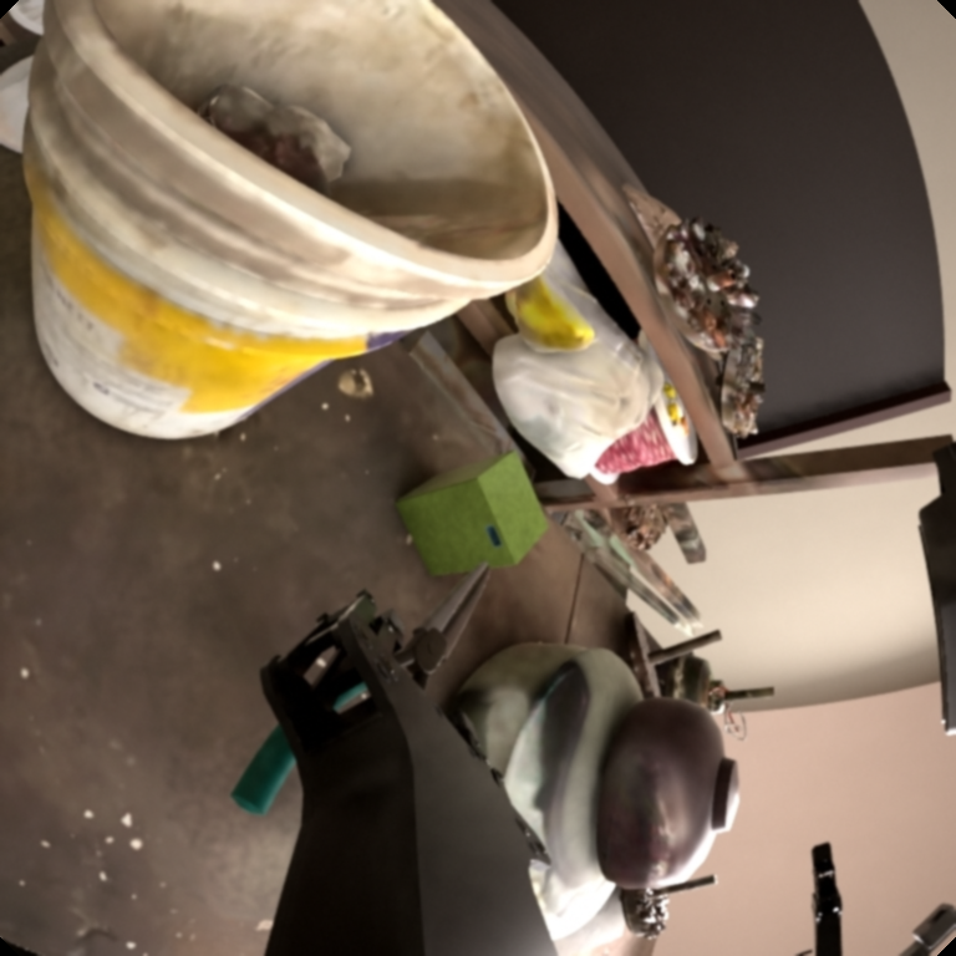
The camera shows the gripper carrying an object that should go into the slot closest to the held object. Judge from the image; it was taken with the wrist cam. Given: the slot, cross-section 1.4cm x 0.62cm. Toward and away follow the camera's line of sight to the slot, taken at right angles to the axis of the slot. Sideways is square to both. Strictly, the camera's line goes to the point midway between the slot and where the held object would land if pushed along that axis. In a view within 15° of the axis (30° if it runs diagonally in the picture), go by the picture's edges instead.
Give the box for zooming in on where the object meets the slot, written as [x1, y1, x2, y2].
[430, 510, 560, 640]
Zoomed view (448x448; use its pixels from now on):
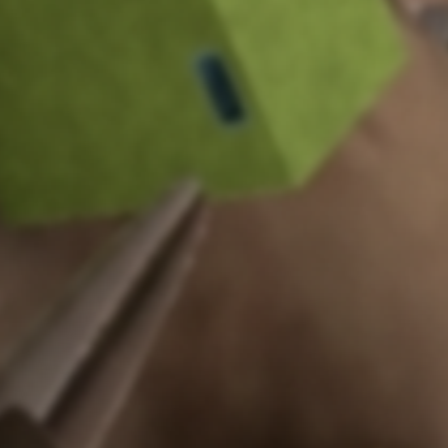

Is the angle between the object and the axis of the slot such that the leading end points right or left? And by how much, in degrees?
Left, 5°

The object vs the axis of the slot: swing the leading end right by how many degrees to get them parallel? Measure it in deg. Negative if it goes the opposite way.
5

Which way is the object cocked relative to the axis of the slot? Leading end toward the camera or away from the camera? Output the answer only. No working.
Away

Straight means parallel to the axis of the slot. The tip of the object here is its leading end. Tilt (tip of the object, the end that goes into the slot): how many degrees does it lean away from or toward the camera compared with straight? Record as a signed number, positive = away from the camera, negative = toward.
14°

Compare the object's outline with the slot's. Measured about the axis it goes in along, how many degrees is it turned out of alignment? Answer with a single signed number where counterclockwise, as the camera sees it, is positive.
+9 degrees

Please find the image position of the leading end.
(198, 189)

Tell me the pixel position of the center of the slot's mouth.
(220, 90)

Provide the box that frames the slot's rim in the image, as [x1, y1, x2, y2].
[192, 53, 249, 125]

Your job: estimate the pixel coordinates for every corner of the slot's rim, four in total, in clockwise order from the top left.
(192, 59), (218, 53), (249, 121), (222, 125)

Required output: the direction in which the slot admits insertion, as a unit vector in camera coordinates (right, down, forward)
[0.51, -0.37, 0.78]

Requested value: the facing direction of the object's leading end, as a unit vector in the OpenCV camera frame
[0.32, -0.27, 0.91]

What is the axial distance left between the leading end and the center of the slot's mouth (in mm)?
27 mm

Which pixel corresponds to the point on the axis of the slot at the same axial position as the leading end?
(145, 164)

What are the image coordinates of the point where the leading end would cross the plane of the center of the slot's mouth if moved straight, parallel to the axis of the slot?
(270, 112)

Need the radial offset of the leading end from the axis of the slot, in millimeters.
10 mm
